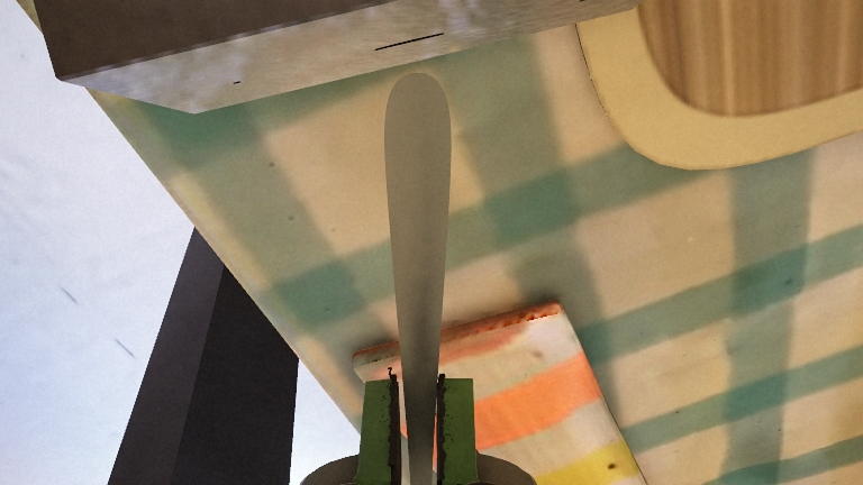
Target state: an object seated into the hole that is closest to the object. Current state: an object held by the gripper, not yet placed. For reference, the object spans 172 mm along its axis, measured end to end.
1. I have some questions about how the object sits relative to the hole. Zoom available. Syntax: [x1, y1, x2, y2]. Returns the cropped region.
[250, 0, 610, 360]
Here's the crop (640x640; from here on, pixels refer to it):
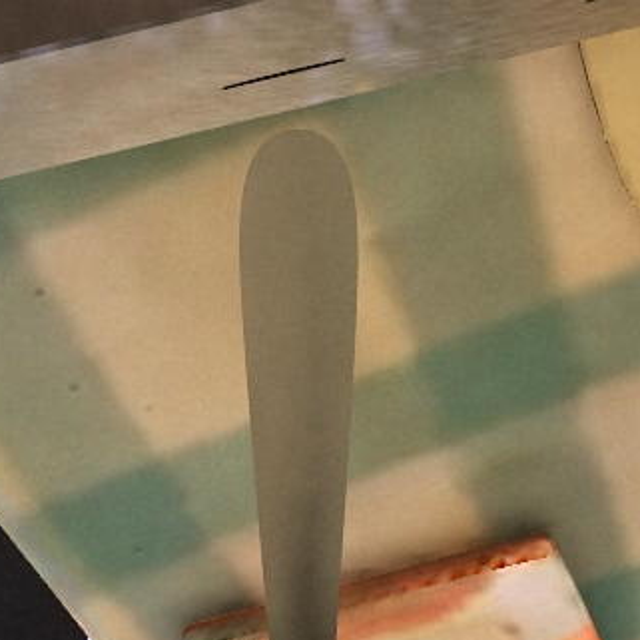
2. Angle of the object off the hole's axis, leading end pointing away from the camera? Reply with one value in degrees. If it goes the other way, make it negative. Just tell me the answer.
-6
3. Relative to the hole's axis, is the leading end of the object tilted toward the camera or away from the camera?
toward
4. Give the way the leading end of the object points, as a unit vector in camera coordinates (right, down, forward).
[-0.01, -0.98, -0.21]
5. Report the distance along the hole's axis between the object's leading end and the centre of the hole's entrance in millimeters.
7.7 mm
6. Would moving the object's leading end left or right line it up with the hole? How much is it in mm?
0.1 mm left
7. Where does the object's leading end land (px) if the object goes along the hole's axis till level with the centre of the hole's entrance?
(283, 69)
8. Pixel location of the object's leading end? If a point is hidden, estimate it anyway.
(297, 129)
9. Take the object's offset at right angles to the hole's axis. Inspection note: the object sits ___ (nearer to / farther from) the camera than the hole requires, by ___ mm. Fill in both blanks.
Nearer to, 2.6 mm
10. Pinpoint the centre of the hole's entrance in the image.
(283, 73)
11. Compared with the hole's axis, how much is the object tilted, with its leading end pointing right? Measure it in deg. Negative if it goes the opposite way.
13
